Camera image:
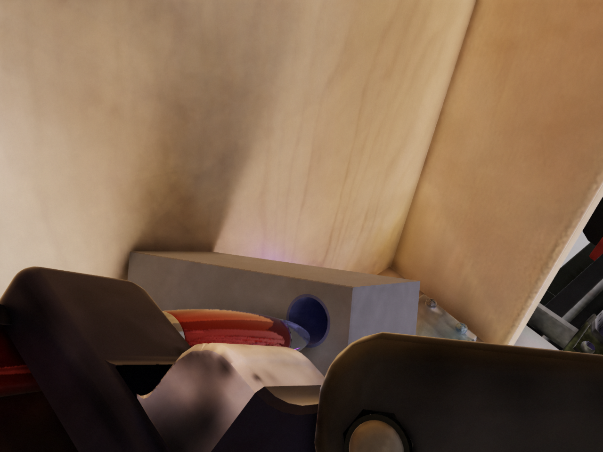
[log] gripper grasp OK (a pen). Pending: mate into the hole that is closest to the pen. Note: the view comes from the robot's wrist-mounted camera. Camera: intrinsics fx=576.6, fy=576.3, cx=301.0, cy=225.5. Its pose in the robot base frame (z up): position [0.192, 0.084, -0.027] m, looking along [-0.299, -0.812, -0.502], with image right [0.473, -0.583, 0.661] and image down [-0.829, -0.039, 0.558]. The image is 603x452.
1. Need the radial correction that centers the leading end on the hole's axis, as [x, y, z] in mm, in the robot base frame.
[3.2, 0.0, -2.6]
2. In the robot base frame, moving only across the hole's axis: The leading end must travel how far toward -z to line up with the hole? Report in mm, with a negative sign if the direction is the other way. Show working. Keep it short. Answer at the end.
Move toward the bottom of the picture ≈ -4.0 mm, along [-0.67, 0.00, 0.75]
Move away from the viewer ≈ -0.6 mm, along [-0.75, 0.00, -0.67]
z: -4.0 × 0.75 + -0.6 × -0.67 = -2.6 mm
Answer: 2.6
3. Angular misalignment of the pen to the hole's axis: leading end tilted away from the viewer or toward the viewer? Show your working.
Leading end at (304, 337)
30 mm back along its center line: (235, 341)
If it were straight, that would be at (222, 354)
The difference has a component of 13.3 px toward the viewer
At about 3.46 px/mm, that's 13.3 / 3.46 = 3.8 mm
Its tail end leans asin(3.8 / 30) = 7° that way, so its leading end points away from the viewer
Answer: away
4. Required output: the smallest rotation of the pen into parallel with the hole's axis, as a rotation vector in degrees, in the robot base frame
[-2, 0, 8]
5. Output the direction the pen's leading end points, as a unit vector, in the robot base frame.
[-0.14, -0.99, -0.03]
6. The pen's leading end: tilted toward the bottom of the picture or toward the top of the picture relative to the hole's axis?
down
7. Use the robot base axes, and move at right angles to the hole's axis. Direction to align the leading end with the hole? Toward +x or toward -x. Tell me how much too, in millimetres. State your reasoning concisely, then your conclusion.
Move toward the bottom of the picture ≈ -4.0 mm, along [-0.67, 0.00, 0.75]
Move away from the viewer ≈ -0.6 mm, along [-0.75, 0.00, -0.67]
x: -4.0 × -0.67 + -0.6 × -0.75 = 3.1 mm
Answer: +x, 3.1 mm
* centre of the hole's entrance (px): (307, 320)
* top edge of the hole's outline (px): (303, 297)
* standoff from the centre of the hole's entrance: 2.0 mm
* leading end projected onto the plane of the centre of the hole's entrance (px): (308, 336)
